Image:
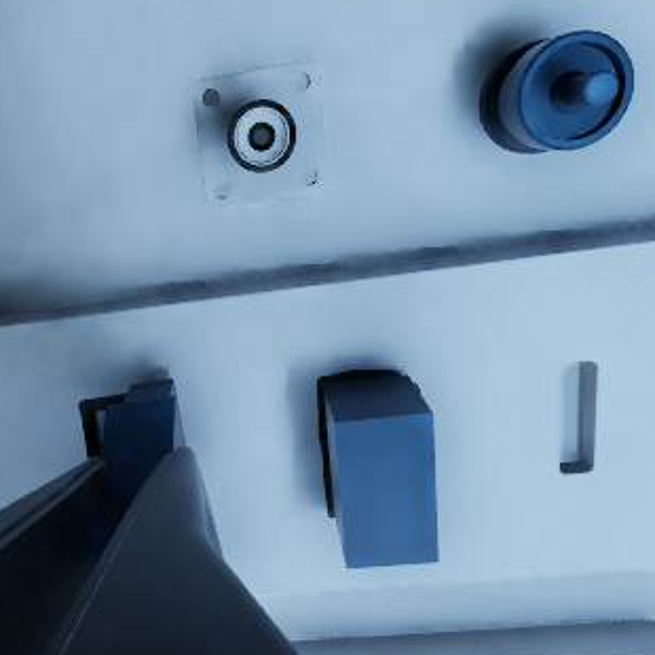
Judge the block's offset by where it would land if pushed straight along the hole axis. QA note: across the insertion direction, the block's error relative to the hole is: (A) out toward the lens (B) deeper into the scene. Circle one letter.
A

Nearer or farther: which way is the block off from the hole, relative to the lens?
Nearer

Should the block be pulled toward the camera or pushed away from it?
pushed

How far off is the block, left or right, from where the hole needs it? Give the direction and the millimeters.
4 mm right

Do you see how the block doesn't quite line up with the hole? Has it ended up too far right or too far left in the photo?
It's ended up too far right.

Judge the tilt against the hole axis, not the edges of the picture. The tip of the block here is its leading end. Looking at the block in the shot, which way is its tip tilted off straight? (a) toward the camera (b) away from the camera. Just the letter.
a
